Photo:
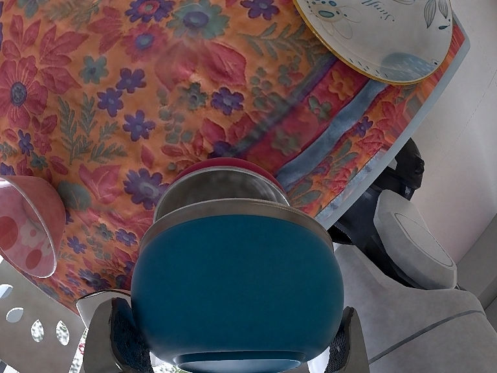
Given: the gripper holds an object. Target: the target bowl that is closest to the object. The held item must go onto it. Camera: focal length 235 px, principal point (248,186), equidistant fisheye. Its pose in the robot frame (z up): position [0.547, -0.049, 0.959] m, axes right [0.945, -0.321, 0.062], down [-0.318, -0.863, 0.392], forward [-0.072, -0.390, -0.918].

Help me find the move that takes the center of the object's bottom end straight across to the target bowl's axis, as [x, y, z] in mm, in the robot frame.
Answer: [-11.7, -5.7, 0.0]

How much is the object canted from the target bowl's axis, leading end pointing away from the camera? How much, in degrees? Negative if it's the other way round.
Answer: -14

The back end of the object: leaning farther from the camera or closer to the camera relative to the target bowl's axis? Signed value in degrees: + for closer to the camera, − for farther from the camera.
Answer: -14

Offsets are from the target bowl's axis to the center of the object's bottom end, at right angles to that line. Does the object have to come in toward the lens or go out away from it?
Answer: out

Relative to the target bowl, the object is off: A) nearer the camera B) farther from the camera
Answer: A

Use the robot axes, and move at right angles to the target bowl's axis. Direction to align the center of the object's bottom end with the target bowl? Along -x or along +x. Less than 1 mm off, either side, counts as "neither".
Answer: -x

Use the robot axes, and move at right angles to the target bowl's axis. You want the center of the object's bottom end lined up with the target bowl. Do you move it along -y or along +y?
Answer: -y

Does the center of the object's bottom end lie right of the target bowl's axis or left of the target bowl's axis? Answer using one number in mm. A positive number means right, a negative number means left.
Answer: 8.8

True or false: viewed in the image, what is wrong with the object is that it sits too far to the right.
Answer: True
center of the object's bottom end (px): (236,271)
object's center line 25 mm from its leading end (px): (237,308)
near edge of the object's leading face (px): (240,196)
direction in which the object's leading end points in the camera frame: [-0.05, -0.60, 0.80]
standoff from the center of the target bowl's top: 50.4 mm
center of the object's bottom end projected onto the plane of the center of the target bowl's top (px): (235,228)
